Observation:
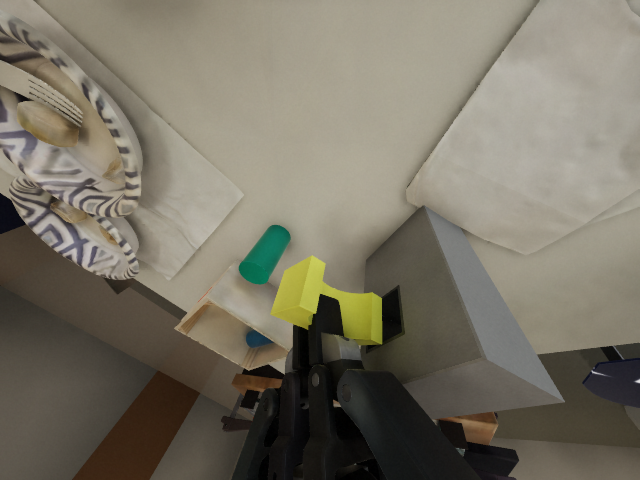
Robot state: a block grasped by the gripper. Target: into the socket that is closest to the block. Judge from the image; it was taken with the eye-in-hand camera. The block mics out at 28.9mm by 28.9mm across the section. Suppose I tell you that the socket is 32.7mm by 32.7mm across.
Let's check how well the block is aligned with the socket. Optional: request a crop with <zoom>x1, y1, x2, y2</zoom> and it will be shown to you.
<zoom>230, 240, 440, 450</zoom>
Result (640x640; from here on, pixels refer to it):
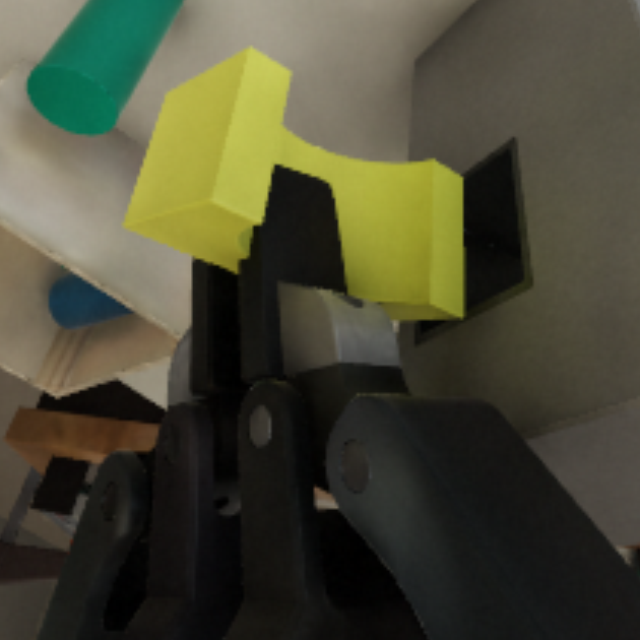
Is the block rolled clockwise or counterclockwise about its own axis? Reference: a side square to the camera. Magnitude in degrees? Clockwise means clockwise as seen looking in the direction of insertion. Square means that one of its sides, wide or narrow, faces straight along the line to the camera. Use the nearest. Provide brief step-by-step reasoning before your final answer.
Across its leading end, its midline runs from [405, 321] to [411, 187]
Square to the camera, that would run from [382, 315] to [433, 189]
So it's rolled about 26° counterclockwise
So: counterclockwise, 26°
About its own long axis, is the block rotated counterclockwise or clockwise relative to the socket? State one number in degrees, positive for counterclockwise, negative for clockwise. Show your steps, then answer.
Across its leading end, its midline runs from [405, 321] to [411, 187]
Matched to the socket, that would run from [415, 320] to [402, 191]
So it's rolled about 11° clockwise
So: -11
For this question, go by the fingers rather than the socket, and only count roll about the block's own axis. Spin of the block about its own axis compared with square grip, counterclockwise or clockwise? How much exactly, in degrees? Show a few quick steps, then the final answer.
Across its leading end, its midline runs from [405, 321] to [411, 187]
Square in the fingers, that would run from [415, 320] to [402, 190]
So it's rolled about 11° clockwise
So: clockwise, 11°
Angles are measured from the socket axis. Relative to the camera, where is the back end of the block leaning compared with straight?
Toward the camera
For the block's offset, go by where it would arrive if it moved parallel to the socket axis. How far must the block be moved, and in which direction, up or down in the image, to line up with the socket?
8.1 mm up
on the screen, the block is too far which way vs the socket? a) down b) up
a
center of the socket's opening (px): [466, 238]
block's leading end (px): [408, 250]
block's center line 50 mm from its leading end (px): [230, 160]
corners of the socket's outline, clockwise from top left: [424, 208], [510, 146], [524, 280], [420, 335]
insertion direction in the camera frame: [0.86, 0.49, 0.13]
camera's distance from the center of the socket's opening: 15.5 cm
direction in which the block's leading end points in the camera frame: [0.76, 0.51, 0.42]
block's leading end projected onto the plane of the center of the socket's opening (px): [451, 272]
